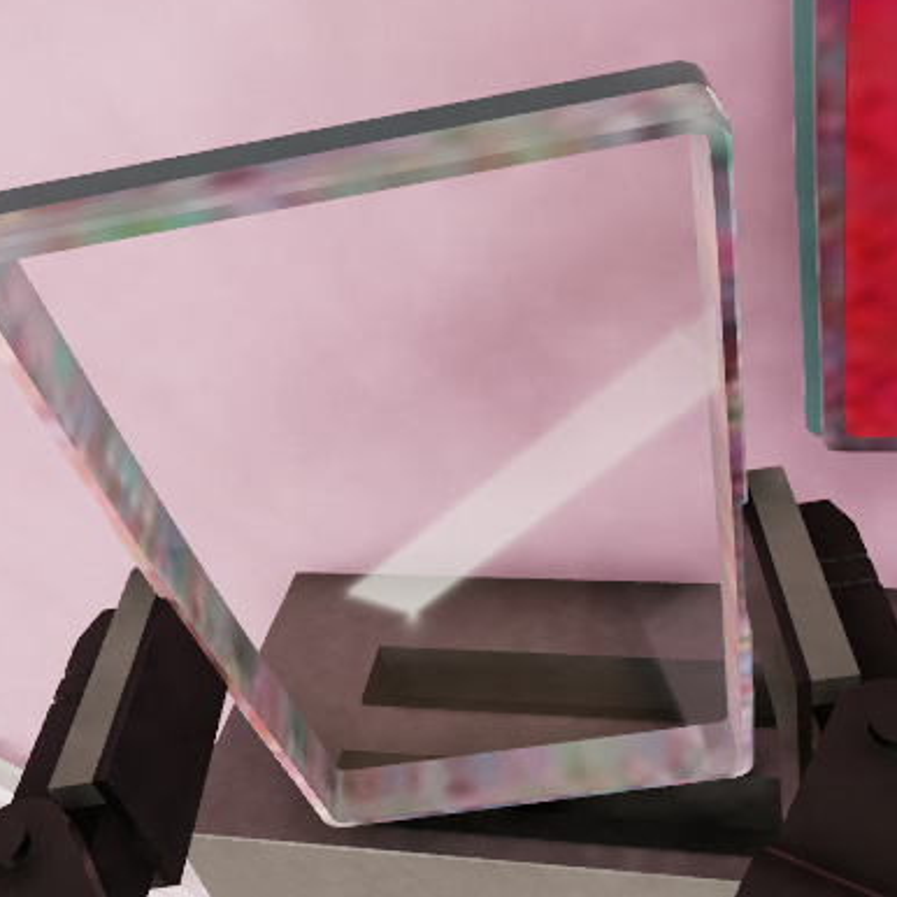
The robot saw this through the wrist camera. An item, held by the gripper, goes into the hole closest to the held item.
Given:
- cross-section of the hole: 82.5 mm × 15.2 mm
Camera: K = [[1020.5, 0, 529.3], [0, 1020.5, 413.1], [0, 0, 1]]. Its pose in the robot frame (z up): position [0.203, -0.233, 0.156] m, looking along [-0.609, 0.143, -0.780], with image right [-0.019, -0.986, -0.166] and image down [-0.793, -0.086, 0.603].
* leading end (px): (535, 778)
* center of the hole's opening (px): (545, 800)
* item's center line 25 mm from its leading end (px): (516, 706)
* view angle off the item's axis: 27°
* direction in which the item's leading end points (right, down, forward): [0.13, 0.71, 0.69]
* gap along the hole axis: 2.1 mm
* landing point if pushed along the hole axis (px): (537, 784)
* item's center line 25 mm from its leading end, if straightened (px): (516, 689)
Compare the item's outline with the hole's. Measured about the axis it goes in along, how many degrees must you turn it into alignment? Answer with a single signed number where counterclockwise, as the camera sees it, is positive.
-12 degrees
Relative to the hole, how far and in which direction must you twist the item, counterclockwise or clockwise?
Twist it 12° clockwise.
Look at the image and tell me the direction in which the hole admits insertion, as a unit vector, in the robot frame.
[-0.99, -0.12, 0.00]
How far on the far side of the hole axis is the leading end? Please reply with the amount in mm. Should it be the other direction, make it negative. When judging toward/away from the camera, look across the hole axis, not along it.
3.5
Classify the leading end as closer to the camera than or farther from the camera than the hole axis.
farther
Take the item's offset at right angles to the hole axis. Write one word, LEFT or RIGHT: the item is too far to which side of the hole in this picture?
LEFT
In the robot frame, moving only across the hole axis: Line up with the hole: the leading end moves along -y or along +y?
-y
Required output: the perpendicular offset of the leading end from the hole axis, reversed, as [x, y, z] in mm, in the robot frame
[0.2, -2.0, 3.0]
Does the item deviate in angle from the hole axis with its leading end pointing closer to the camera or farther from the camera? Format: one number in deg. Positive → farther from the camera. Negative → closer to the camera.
7
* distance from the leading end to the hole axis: 3.6 mm
